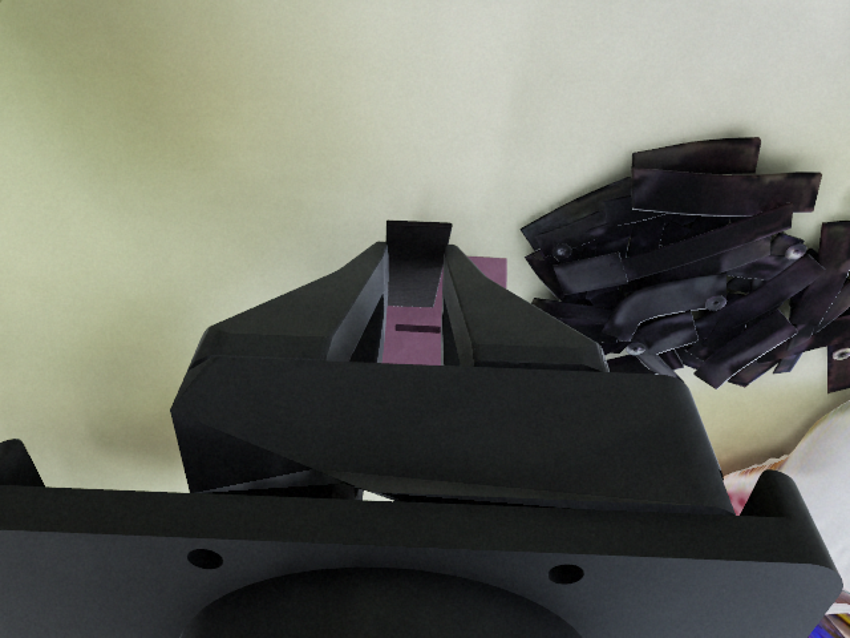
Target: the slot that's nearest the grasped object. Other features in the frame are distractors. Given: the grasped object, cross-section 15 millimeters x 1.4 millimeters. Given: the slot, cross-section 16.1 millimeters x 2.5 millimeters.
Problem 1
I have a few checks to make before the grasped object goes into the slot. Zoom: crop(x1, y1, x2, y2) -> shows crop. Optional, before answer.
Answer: crop(310, 210, 450, 350)
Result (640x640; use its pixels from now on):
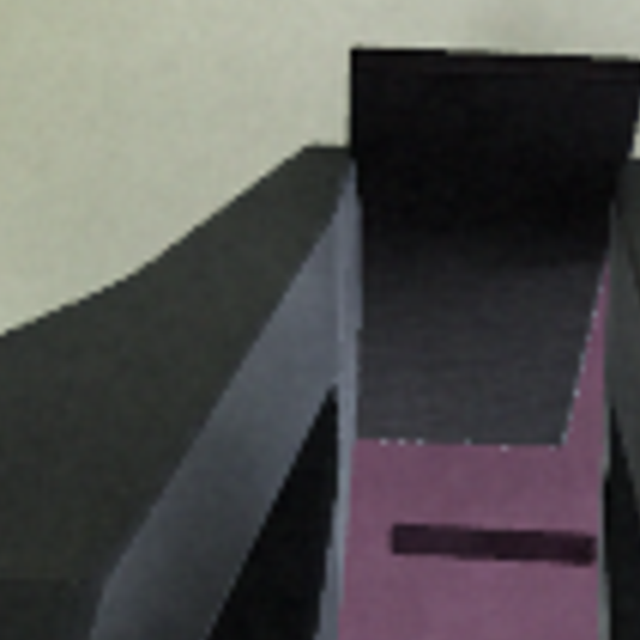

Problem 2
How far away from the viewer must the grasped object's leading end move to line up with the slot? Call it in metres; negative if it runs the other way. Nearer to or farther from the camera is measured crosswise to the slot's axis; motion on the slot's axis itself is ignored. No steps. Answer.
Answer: 0.0018

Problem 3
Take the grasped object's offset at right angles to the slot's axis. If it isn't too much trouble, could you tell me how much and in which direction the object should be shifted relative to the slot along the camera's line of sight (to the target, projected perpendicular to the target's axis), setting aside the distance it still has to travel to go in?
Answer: 1.8 mm away from the camera

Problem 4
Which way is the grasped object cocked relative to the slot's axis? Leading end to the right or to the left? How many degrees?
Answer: left, 1°

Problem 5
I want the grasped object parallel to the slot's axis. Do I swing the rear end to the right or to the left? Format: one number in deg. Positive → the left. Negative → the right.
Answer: 1

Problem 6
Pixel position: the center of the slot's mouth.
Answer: [493, 544]

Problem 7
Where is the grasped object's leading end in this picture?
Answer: [453, 435]

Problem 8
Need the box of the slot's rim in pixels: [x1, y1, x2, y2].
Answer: [387, 523, 598, 564]

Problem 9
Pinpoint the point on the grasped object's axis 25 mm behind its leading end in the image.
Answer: [470, 301]

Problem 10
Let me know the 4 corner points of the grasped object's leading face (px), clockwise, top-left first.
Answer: [342, 421], [565, 429], [565, 449], [341, 441]

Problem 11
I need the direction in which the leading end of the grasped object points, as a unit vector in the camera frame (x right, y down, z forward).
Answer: [-0.06, 0.30, 0.95]

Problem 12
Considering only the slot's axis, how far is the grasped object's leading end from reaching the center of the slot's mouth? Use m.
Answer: 0.0302 m

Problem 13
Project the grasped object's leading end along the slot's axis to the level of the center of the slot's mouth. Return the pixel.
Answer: [444, 562]

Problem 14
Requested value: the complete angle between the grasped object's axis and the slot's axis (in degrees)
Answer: 1°
